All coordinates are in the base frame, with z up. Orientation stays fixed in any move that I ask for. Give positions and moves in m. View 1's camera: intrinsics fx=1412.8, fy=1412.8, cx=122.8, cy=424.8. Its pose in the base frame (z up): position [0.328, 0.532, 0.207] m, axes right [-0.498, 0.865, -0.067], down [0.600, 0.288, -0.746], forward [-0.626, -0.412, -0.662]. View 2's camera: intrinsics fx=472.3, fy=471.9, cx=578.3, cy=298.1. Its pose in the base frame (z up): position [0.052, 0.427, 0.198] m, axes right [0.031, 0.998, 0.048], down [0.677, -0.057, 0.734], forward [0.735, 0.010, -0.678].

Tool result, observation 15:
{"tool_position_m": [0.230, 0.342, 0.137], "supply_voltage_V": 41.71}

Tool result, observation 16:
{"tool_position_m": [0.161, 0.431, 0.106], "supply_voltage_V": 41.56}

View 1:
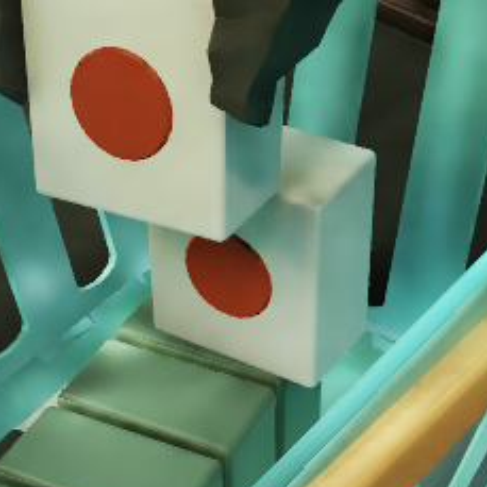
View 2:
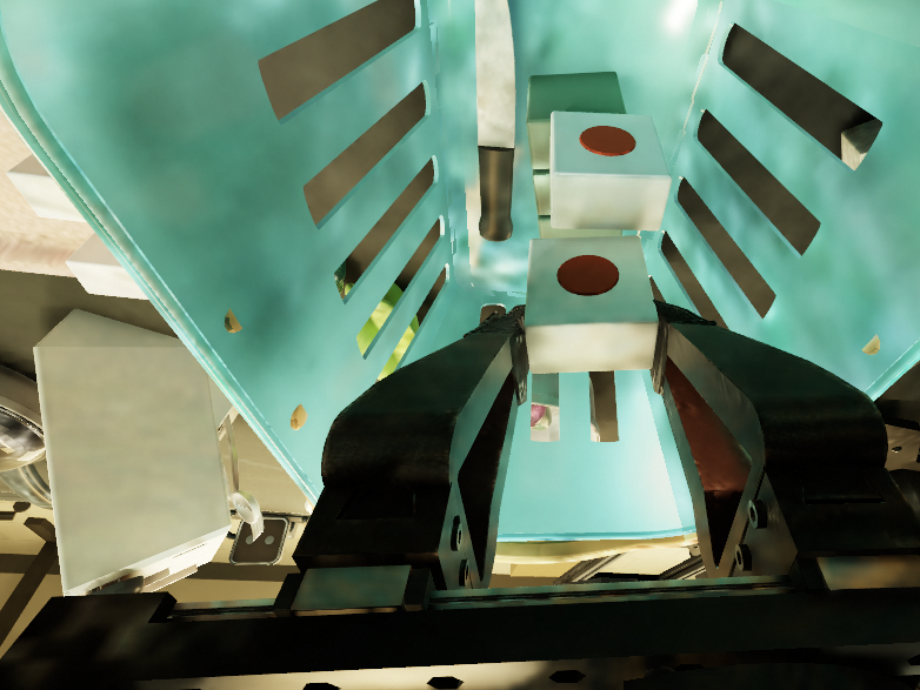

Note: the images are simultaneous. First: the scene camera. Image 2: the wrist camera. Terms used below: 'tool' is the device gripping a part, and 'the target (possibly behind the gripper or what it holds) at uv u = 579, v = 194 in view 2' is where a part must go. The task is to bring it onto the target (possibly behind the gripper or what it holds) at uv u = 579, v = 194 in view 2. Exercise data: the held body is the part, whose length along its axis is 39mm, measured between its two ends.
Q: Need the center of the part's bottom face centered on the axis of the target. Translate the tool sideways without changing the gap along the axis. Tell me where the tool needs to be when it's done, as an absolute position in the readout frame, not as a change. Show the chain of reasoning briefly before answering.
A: Now at [0.161, 0.431, 0.106]
Move by [0.002, 0.000, 0.000]
x: 0.161 + 0.002 = 0.163
y: 0.431 + 0.000 = 0.431
z: 0.106 + 0.000 = 0.106
Final answer: [0.163, 0.431, 0.106]

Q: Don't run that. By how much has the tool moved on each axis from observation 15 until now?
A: [-0.069, 0.089, -0.031]

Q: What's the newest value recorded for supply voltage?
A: 41.56 V

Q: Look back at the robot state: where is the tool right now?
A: [0.161, 0.431, 0.106]
